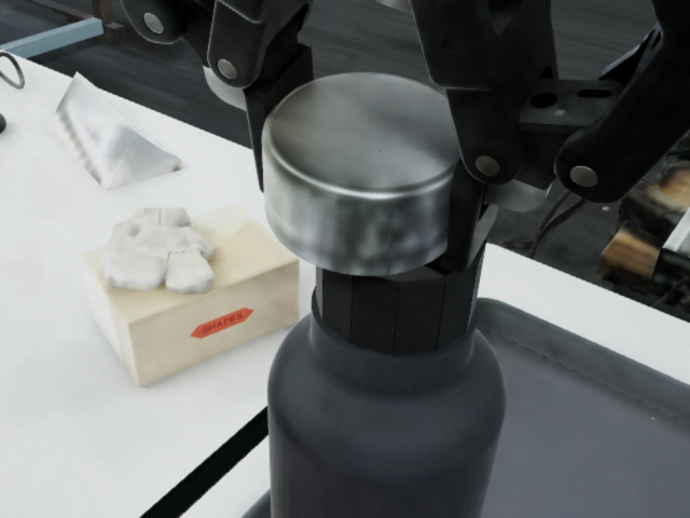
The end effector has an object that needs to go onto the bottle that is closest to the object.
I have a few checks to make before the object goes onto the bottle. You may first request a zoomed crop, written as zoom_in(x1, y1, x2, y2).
zoom_in(150, 40, 550, 440)
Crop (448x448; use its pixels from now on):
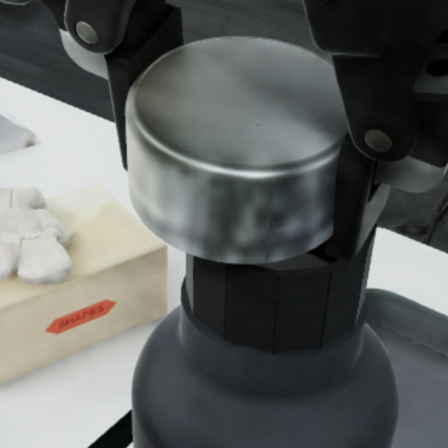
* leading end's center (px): (240, 184)
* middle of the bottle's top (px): (281, 217)
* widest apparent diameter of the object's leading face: 223 px
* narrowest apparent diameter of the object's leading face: 146 px
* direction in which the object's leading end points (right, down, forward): [-0.04, 0.70, 0.71]
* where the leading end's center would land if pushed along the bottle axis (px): (238, 217)
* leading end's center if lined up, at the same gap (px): (284, 185)
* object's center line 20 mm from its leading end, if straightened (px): (244, 104)

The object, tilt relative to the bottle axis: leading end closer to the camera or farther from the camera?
farther

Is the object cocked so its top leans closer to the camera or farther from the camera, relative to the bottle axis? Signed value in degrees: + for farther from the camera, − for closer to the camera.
-9

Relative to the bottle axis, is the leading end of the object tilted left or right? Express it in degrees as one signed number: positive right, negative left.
-1

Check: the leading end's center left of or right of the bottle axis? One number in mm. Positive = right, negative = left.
-10.0
